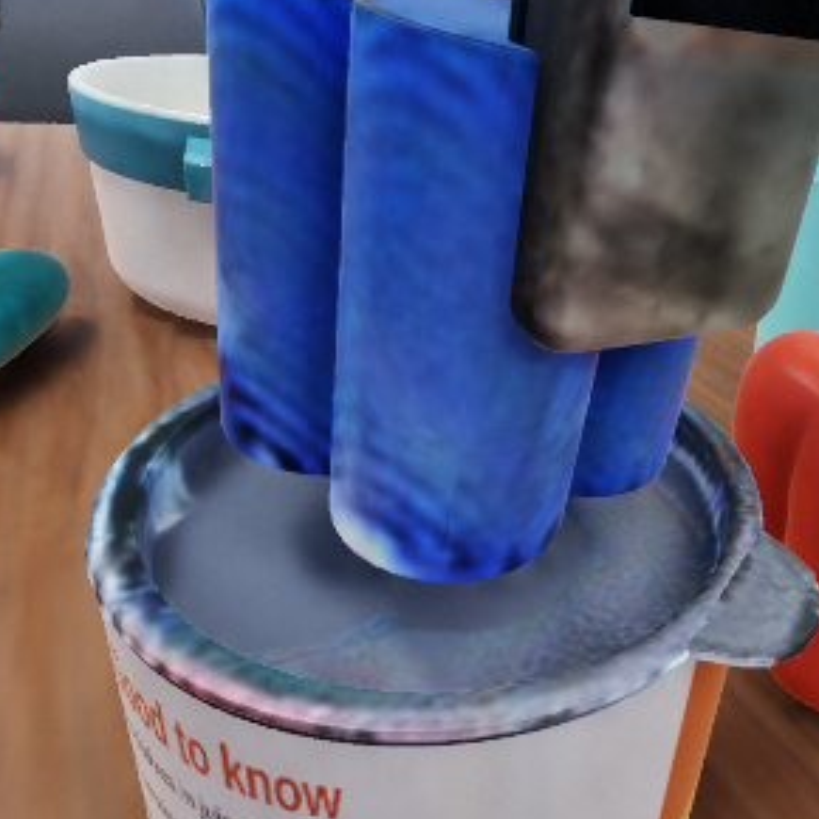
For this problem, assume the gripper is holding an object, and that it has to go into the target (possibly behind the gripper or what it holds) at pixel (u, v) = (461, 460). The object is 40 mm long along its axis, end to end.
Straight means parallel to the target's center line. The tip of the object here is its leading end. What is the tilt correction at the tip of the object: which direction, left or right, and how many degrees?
Right, 4°
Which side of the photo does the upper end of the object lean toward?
The right.
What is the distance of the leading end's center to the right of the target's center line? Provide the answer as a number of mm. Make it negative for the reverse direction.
-0.3
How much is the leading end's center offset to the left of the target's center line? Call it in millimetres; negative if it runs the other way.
0.3
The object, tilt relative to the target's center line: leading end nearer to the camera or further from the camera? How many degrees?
2 degrees further
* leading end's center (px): (459, 428)
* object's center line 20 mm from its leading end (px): (483, 247)
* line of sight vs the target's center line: 55 degrees
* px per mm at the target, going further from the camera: 5.4
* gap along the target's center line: 4.1 mm
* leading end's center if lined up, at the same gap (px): (462, 427)
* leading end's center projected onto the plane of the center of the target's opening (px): (458, 461)
